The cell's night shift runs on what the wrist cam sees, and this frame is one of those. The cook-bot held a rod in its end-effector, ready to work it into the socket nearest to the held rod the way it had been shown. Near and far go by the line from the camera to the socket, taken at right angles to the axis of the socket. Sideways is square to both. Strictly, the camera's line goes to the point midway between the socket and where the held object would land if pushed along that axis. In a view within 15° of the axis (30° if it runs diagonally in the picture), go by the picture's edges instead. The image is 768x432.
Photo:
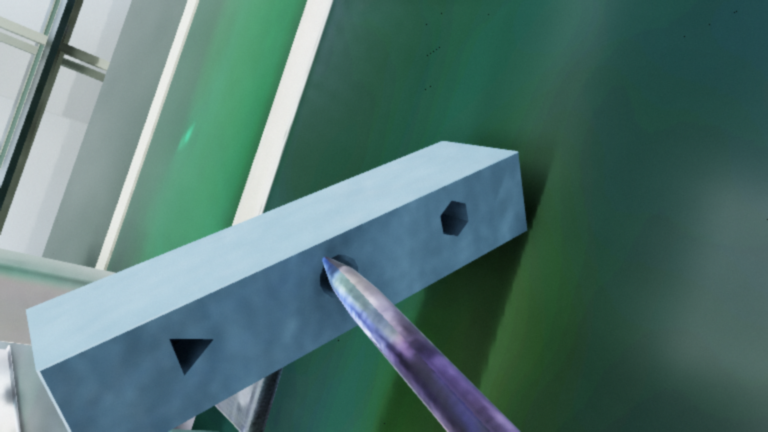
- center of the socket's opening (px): (339, 276)
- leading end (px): (325, 259)
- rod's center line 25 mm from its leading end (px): (365, 303)
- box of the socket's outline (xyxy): [320, 254, 358, 297]
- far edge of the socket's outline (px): (355, 284)
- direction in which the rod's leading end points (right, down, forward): [-0.45, -0.33, 0.83]
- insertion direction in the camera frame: [-0.57, -0.20, 0.80]
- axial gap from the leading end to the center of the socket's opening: 2 mm
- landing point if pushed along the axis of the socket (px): (321, 257)
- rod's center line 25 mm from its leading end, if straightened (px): (378, 288)
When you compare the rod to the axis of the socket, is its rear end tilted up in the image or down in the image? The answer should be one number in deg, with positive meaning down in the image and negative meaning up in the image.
10.1
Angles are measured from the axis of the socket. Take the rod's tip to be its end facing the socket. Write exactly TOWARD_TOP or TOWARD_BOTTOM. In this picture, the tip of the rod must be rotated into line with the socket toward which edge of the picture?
TOWARD_BOTTOM
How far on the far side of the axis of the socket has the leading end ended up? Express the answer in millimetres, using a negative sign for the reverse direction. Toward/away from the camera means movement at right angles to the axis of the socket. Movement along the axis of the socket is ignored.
-8
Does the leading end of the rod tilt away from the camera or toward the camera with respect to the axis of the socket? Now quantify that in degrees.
2.2° away
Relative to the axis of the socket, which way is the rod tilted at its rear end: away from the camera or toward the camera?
toward
